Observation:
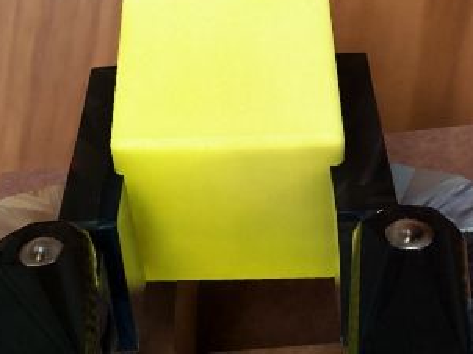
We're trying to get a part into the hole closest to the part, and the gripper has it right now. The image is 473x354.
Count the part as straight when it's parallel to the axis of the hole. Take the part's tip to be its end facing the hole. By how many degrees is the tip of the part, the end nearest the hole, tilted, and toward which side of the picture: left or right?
5° to the left
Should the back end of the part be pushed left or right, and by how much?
Left, 5°
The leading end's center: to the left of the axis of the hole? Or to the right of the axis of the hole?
left
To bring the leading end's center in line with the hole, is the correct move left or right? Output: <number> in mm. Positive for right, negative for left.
4.3
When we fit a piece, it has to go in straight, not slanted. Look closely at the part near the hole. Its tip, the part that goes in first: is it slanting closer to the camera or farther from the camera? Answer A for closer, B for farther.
B
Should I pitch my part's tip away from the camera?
No.
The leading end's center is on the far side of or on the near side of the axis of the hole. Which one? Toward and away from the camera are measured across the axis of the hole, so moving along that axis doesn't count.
far side
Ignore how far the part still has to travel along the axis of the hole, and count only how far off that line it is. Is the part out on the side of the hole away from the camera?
Yes
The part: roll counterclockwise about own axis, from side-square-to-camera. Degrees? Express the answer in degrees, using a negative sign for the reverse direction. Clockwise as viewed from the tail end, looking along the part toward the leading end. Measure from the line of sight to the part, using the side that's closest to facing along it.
-2
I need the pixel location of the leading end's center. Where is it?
(236, 195)
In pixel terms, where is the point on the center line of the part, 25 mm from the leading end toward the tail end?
(230, 77)
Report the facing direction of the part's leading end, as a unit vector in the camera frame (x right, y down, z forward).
[0.06, 0.76, 0.65]
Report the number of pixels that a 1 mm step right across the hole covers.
6.5
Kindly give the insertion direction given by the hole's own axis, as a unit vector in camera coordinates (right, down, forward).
[0.17, 0.85, 0.50]
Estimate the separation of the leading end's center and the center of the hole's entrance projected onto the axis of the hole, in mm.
13.1 mm
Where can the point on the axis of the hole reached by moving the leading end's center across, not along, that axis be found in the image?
(266, 197)
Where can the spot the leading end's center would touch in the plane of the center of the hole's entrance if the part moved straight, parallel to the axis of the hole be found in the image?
(248, 258)
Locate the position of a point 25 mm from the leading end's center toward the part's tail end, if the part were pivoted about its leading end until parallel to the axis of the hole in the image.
(210, 58)
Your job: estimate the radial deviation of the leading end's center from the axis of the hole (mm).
4.6 mm
